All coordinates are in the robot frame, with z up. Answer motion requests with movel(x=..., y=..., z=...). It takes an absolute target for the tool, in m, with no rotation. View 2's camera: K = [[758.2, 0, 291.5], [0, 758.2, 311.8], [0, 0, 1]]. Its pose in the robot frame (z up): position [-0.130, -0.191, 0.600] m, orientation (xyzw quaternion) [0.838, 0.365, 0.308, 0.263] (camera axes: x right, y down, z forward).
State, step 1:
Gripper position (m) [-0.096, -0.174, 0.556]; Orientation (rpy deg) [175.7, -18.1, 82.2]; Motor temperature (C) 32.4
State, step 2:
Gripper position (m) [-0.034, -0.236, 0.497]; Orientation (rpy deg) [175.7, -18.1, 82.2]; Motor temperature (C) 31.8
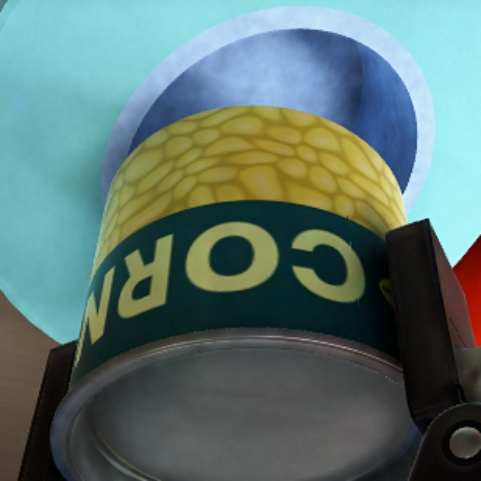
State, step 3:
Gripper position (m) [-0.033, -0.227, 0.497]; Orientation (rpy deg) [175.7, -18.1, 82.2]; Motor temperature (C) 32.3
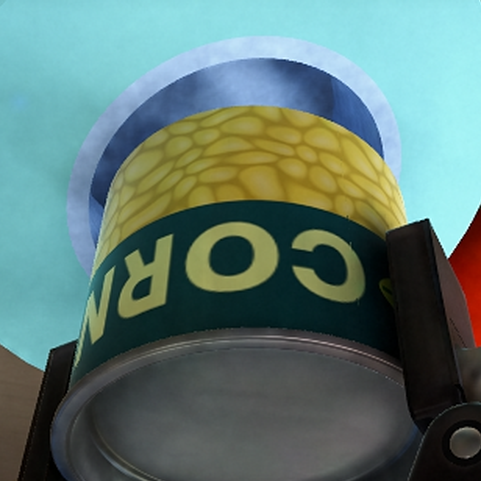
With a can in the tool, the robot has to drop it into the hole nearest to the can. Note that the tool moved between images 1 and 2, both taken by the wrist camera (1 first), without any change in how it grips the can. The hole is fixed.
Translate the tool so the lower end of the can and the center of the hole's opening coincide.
movel(x=-0.033, y=-0.227, z=0.487)
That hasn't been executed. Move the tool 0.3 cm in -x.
movel(x=-0.036, y=-0.227, z=0.497)
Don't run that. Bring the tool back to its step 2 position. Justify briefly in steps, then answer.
Now at [-0.033, -0.227, 0.497]
Move by [-0.001, -0.009, 0.000]
x: -0.033 - 0.001 = -0.034
y: -0.227 - 0.009 = -0.236
z: 0.497 + 0.000 = 0.497
Answer: movel(x=-0.034, y=-0.236, z=0.497)
